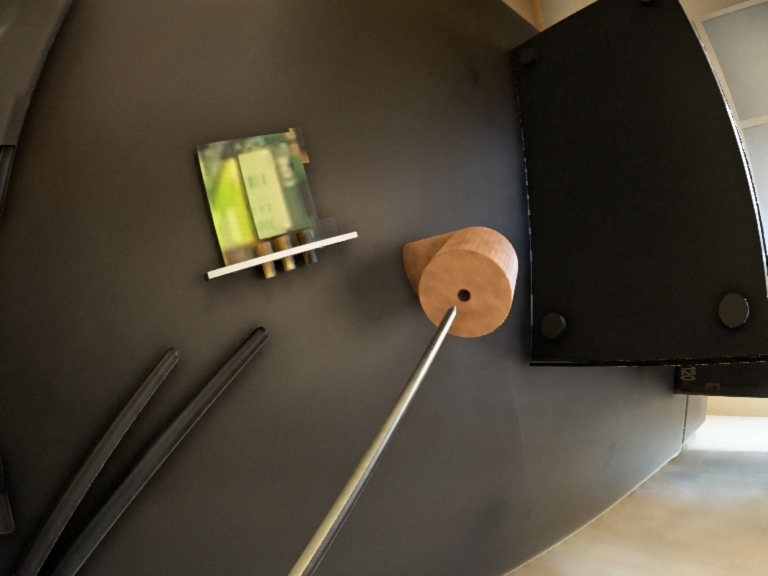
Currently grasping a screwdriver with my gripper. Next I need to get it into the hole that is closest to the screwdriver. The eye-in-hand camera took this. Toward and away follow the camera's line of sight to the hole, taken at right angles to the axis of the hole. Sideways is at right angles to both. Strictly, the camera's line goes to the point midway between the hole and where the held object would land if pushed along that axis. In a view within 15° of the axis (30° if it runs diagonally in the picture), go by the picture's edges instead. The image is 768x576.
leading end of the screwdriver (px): [454, 306]
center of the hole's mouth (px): [464, 295]
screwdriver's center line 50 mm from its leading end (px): [417, 376]
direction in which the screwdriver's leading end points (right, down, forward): [0.38, -0.41, 0.83]
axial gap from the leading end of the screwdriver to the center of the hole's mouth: 12.9 mm
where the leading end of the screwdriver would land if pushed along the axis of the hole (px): [460, 294]
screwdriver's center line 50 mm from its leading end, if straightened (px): [420, 370]
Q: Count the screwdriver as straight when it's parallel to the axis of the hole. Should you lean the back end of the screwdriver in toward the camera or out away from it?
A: toward
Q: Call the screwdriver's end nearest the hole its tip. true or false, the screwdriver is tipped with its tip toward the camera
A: true
